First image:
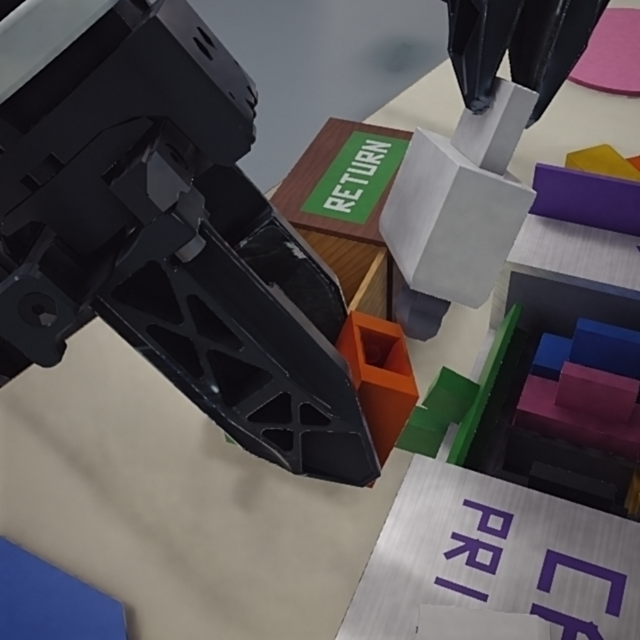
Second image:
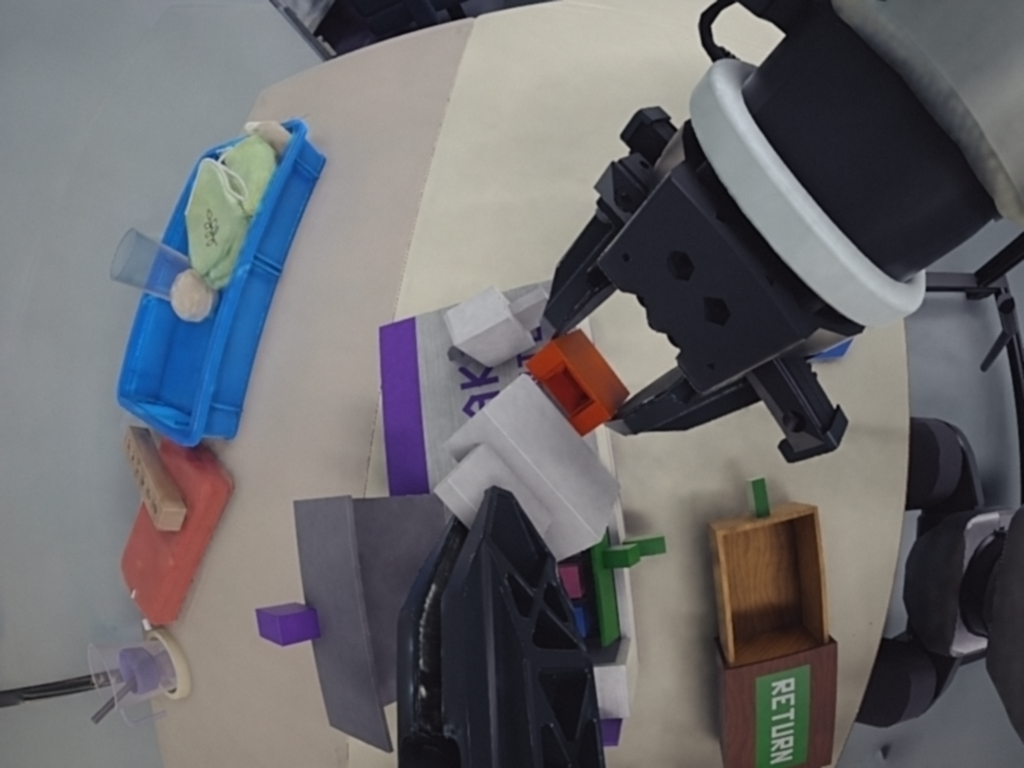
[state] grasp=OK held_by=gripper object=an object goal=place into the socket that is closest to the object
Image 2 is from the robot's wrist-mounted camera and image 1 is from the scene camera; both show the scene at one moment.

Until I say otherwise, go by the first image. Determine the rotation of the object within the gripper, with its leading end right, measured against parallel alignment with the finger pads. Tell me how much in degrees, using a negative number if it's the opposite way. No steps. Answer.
0.4
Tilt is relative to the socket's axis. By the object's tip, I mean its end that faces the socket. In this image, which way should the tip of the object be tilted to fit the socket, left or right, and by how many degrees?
Left, 3.1 degrees
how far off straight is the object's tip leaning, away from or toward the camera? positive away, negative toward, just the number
-5.8°
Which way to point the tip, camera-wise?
Away from the camera.
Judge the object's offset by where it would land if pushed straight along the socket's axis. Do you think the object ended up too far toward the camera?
No
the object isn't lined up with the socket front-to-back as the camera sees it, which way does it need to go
forward, toward the camera
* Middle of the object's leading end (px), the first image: (410, 330)
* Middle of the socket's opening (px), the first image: (382, 351)
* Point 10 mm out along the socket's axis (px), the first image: (400, 316)
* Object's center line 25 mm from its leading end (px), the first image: (452, 232)
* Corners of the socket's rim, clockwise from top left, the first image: (359, 327), (397, 340), (407, 375), (366, 363)
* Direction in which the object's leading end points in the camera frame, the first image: [-0.34, 0.88, 0.33]
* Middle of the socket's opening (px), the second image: (566, 389)
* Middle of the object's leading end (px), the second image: (549, 402)
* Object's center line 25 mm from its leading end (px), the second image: (520, 438)
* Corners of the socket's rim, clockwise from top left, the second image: (541, 379), (562, 362), (592, 400), (570, 417)
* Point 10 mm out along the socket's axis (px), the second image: (554, 399)
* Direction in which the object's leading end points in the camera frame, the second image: [0.39, -0.36, 0.85]
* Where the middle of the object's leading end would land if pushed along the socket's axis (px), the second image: (558, 395)
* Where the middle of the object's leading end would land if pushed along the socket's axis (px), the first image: (397, 355)
